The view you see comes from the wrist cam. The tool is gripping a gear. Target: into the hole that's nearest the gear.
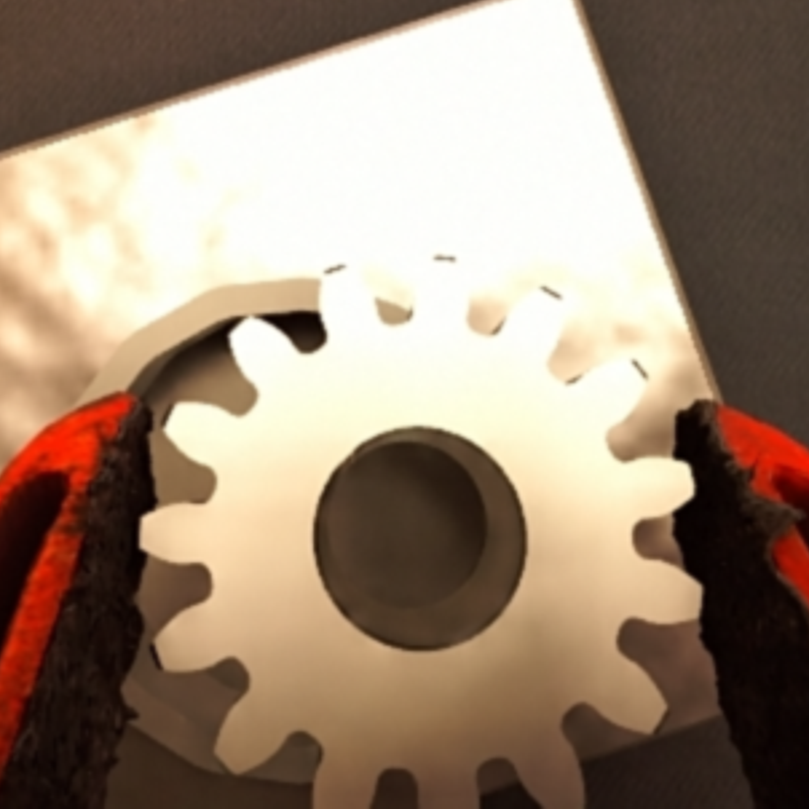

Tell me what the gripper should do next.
Tilt the gear's back end 8 degrees down in the image, pivoting on its leading end. Shift the gear 13.4 mm left and 3.8 mm down in the image. Then guide it straight in.
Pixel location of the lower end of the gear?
(406, 523)
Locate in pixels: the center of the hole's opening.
(284, 522)
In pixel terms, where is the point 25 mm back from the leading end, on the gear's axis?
(419, 535)
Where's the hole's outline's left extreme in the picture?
(74, 521)
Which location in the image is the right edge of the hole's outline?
(497, 524)
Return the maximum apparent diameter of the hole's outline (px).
434 px
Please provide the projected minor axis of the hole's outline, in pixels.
417 px
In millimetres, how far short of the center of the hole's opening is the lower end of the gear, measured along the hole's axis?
Can't tell exactly when looking along the axis: about 18 to 33 mm. A look from the side would help.
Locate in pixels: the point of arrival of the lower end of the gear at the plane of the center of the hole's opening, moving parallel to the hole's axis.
(401, 489)
